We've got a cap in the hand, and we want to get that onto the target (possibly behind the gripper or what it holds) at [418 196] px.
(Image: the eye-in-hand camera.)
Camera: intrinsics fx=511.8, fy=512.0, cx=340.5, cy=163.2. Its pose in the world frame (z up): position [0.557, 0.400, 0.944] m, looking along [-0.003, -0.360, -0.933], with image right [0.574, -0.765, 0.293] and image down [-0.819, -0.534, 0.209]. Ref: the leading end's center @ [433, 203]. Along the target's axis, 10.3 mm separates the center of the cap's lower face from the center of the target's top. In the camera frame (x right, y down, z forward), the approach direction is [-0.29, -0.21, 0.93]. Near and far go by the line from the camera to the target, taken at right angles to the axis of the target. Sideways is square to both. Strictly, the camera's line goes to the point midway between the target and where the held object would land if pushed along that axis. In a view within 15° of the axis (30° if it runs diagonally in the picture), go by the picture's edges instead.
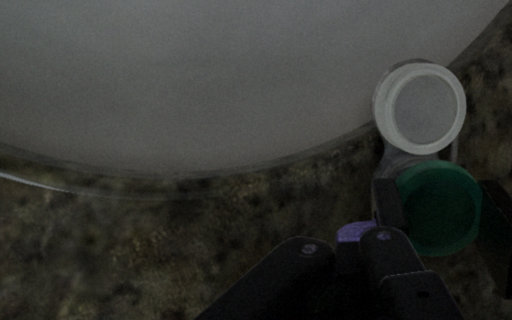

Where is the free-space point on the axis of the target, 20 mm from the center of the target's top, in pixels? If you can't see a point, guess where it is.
[446, 213]
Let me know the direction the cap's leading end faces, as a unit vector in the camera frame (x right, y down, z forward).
[-0.01, -0.33, 0.94]
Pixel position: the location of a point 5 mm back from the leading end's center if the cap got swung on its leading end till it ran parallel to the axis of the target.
[440, 207]
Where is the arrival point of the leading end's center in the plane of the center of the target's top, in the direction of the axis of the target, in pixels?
[419, 194]
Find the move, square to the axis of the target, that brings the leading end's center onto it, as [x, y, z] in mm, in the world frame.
[-0.6, 0.1, 0.0]
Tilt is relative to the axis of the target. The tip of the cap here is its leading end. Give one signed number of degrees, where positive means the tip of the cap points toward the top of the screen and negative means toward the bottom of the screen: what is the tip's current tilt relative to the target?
14.8
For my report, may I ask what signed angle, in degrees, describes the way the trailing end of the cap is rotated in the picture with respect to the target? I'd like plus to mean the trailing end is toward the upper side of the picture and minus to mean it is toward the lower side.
-14.8°
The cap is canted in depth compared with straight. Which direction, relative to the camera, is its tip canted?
Away from the camera
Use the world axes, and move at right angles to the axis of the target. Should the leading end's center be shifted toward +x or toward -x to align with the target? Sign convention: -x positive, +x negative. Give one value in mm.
+0.6
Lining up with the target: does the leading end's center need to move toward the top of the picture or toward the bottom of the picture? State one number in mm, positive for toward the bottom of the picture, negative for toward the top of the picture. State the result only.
+0.6
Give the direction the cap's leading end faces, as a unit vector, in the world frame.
[0.27, -0.15, -0.95]
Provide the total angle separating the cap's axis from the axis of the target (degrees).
17.9
